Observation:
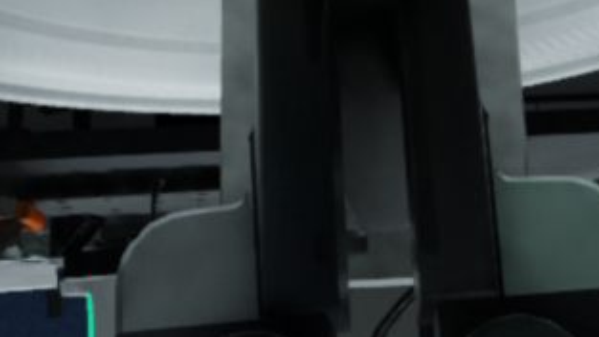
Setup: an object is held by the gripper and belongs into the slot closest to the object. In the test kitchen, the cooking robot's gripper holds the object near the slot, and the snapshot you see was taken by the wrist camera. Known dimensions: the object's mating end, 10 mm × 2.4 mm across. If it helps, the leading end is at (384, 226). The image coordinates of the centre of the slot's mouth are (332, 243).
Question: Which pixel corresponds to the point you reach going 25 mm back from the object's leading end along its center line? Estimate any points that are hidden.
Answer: (375, 159)

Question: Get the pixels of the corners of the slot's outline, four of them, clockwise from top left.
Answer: (297, 232), (366, 229), (367, 253), (297, 256)

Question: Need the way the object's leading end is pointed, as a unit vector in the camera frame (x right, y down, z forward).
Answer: [0.02, 0.51, 0.86]

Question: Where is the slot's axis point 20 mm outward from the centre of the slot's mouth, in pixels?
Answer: (325, 233)

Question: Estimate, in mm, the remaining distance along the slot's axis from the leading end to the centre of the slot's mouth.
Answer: Can't tell exactly when looking along the axis: about 10 to 28 mm. A side view would help.

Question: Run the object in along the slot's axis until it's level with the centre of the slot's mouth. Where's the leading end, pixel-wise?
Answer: (384, 236)

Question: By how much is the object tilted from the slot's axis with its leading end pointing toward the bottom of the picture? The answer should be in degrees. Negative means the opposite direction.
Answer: 15

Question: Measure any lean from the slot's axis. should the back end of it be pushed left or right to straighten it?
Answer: right

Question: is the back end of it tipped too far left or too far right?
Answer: left

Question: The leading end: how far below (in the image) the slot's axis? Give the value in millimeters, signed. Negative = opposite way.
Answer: -1.0

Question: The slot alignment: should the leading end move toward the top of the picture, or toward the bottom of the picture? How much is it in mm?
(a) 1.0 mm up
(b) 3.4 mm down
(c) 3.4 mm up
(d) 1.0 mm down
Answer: d

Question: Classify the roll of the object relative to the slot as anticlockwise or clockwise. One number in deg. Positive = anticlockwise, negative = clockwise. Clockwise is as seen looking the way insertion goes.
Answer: -1

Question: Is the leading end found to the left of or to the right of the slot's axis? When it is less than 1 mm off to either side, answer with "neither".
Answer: Right

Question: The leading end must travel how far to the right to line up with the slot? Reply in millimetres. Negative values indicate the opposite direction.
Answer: -8.7
